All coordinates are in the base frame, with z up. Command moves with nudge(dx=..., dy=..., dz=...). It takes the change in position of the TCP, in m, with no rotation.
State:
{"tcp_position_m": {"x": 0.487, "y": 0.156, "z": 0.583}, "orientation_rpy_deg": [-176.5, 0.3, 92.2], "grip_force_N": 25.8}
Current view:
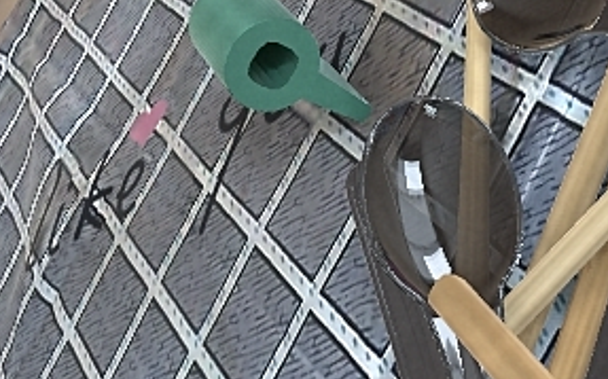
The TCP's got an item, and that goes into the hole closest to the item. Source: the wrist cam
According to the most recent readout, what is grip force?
25.8 N
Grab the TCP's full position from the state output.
{"x": 0.487, "y": 0.156, "z": 0.583}
